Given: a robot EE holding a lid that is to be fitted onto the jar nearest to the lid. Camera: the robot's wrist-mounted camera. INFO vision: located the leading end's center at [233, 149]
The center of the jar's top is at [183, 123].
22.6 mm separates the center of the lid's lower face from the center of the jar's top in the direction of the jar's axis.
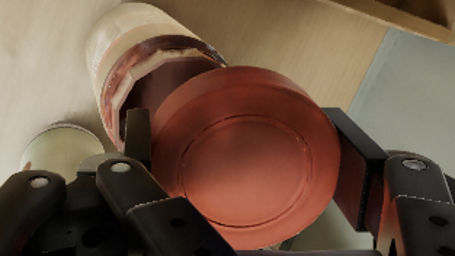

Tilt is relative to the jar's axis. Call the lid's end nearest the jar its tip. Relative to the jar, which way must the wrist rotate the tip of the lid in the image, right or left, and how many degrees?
Left, 8 degrees
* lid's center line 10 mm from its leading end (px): [240, 166]
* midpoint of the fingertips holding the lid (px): [228, 131]
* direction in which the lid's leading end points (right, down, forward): [0.00, -0.38, 0.92]
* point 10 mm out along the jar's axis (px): [190, 134]
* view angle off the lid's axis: 32°
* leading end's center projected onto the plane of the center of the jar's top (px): [212, 121]
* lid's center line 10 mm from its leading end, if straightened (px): [245, 163]
